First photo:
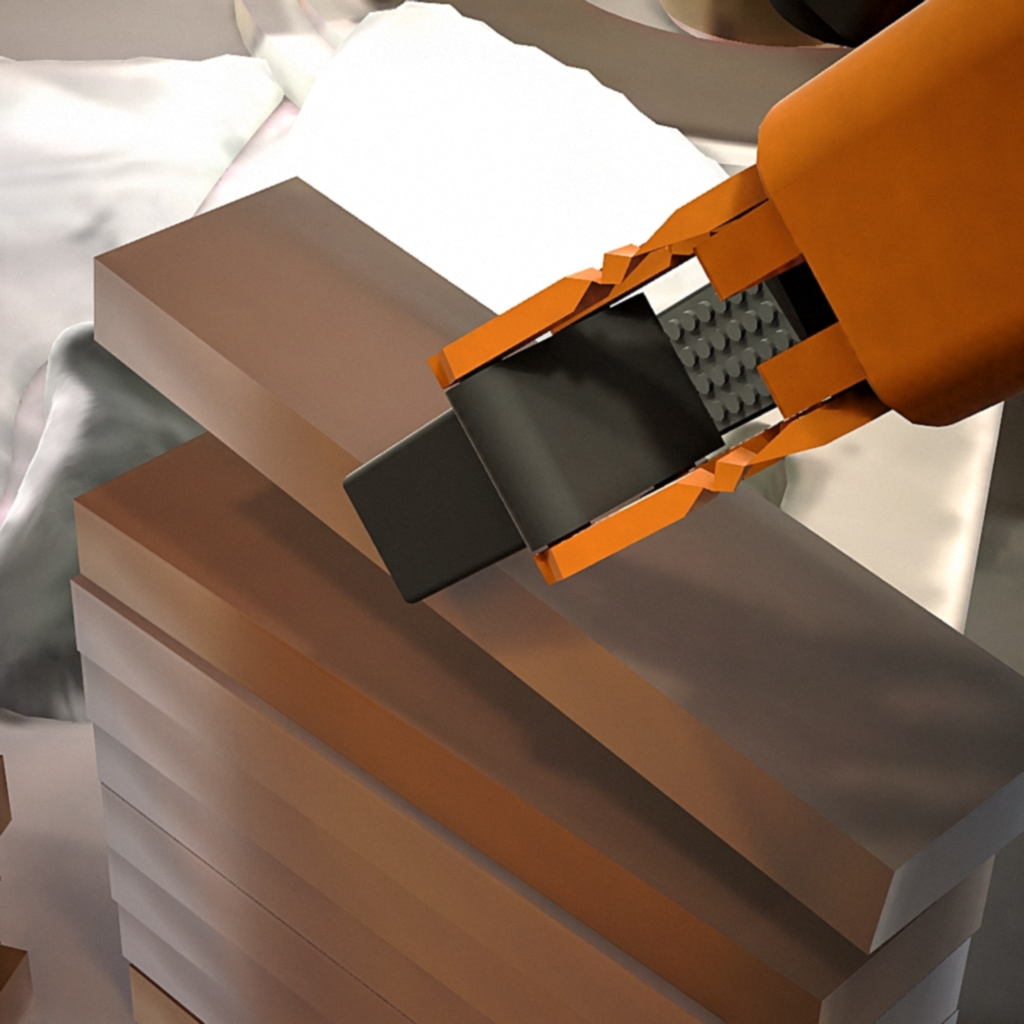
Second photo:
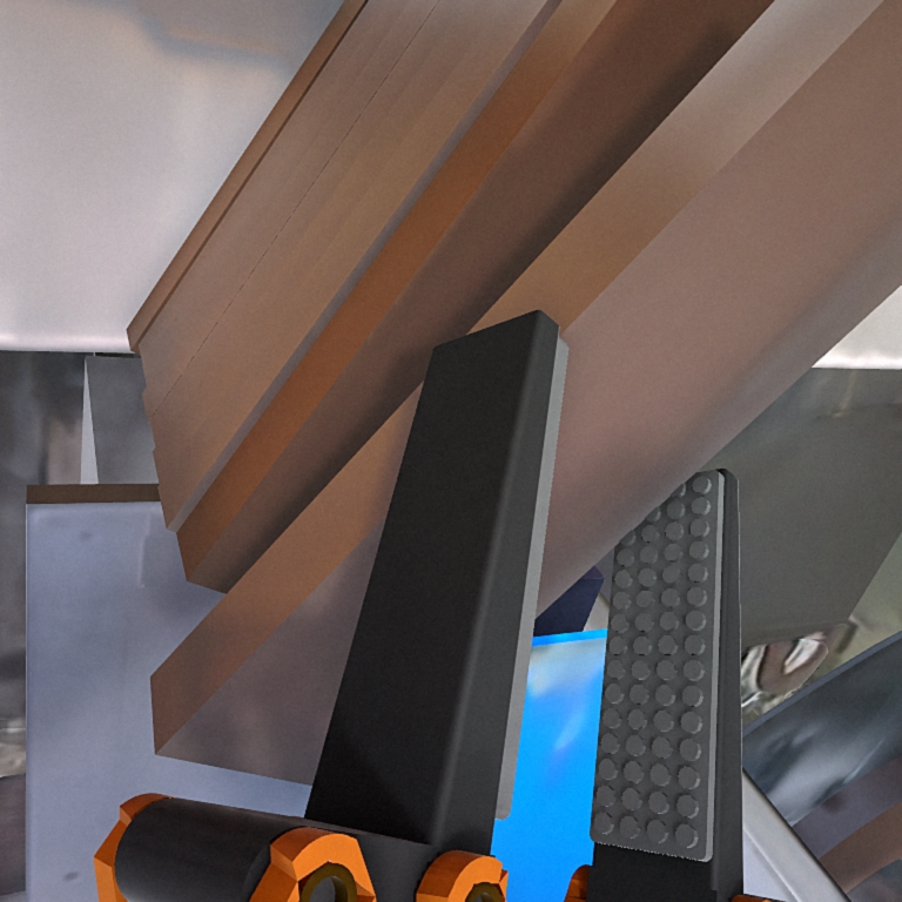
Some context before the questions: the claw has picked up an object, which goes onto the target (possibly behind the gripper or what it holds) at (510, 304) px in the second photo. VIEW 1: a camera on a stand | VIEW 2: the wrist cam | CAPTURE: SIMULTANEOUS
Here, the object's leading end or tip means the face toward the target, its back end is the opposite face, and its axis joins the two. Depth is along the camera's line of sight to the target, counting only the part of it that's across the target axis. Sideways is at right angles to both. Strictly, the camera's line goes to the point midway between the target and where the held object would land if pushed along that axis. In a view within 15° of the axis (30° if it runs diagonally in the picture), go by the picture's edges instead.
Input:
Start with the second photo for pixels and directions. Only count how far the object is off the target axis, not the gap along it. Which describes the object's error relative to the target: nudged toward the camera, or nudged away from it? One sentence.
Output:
It's nudged toward the camera.
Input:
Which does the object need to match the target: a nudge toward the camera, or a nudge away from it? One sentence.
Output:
It needs a nudge away from the camera.
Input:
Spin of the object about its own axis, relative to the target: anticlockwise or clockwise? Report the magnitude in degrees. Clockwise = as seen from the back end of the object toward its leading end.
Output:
clockwise, 2°
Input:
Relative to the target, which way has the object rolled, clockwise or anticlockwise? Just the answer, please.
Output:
clockwise
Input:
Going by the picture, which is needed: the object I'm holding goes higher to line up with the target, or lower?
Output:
higher
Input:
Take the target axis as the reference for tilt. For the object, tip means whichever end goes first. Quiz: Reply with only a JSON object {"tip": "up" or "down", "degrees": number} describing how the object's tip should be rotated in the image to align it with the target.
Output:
{"tip": "down", "degrees": 6}
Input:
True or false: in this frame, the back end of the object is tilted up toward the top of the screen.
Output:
False
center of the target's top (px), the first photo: [495, 658]
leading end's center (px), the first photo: [536, 552]
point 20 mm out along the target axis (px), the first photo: [498, 566]
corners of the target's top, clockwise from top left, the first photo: [70, 499], [255, 405], [1000, 848], [822, 1003]
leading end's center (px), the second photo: [537, 407]
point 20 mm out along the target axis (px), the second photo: [557, 345]
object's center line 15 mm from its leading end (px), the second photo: [573, 457]
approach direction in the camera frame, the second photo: [-0.38, -0.52, 0.77]
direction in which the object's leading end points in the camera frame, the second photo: [-0.32, -0.60, 0.74]
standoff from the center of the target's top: 30 mm
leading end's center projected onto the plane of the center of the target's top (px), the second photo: [471, 339]
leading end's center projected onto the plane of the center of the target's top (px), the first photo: [530, 694]
